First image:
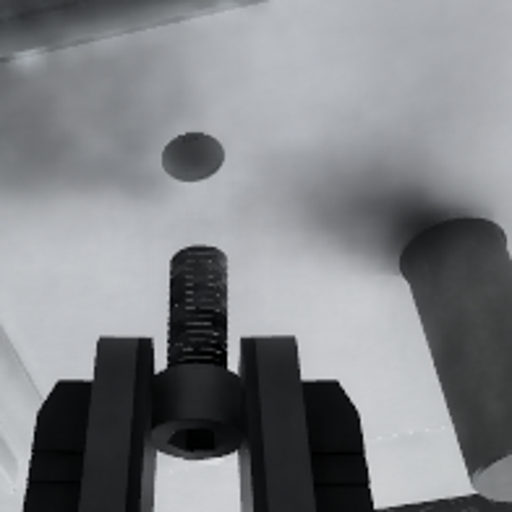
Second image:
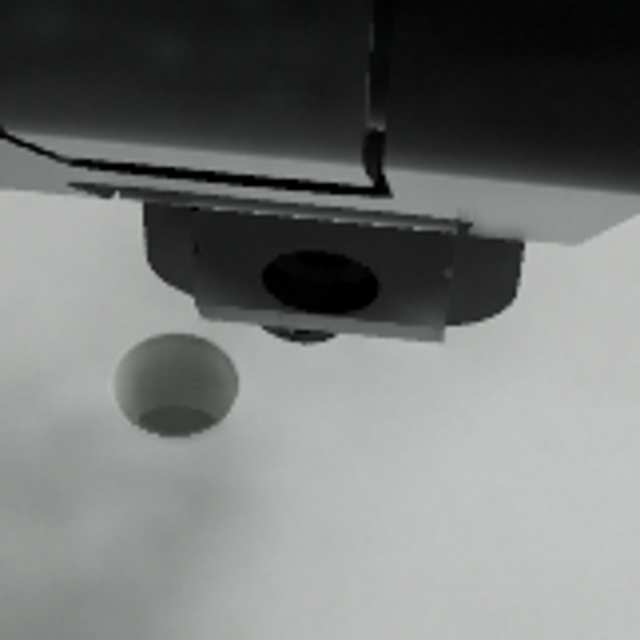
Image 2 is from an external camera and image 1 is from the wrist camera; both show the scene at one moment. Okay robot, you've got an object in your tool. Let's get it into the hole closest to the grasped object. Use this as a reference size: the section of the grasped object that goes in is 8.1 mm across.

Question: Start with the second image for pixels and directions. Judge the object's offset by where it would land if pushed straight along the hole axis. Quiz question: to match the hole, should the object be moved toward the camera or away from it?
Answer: Away from it
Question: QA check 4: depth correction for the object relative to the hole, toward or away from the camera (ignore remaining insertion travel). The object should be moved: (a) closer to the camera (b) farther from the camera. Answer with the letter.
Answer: b
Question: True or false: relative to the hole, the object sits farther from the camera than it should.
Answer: False
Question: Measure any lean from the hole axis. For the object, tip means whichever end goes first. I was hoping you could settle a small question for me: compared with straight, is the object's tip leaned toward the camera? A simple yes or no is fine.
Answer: No
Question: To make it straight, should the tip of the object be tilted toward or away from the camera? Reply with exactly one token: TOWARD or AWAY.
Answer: TOWARD
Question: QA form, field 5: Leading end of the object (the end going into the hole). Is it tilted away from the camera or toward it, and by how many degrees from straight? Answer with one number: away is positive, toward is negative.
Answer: 7°
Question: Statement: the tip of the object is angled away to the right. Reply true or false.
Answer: false
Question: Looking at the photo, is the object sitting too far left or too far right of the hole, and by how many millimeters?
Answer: Too far right, 8.7 mm
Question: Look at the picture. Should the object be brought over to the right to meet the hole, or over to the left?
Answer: left
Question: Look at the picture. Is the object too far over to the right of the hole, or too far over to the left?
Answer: right
